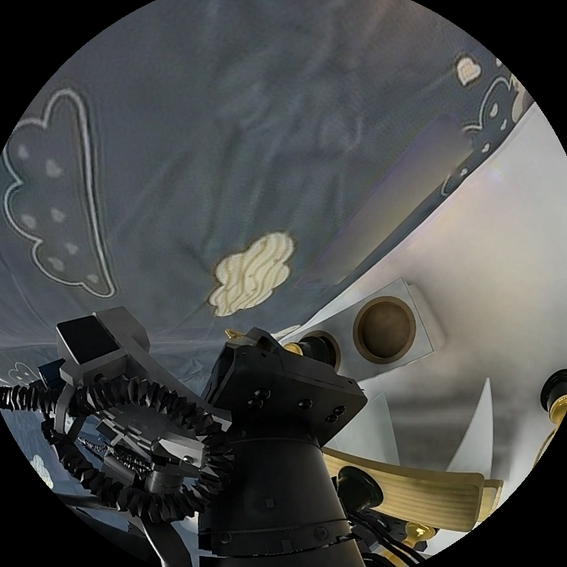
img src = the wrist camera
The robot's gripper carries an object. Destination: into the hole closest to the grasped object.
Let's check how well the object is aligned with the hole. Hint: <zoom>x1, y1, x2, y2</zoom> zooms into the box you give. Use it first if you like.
<zoom>260, 320, 360, 420</zoom>
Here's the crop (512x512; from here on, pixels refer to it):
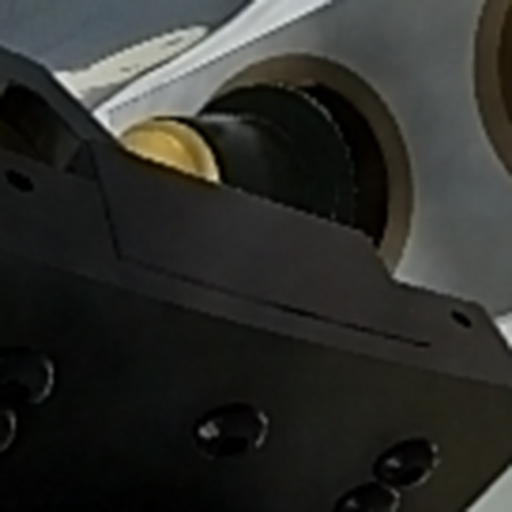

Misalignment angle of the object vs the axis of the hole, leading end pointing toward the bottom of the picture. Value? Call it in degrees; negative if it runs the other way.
-1.7

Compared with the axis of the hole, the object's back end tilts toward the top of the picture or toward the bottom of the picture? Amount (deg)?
Down, 1.7°

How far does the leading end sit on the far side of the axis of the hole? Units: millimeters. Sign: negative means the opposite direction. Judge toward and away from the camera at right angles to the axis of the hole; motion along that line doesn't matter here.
4.2

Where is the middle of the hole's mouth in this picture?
(282, 199)

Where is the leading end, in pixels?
(257, 195)

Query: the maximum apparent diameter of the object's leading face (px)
225 px

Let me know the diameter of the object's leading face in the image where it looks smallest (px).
186 px

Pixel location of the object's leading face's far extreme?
(169, 190)

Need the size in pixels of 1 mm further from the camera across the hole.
3.8

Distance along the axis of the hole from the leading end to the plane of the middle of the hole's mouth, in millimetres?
3.4 mm

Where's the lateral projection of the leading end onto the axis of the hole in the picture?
(272, 199)

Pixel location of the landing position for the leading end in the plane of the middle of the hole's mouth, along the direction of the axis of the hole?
(267, 196)

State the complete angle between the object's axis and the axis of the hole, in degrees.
2.4°

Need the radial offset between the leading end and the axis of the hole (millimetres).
4.2 mm
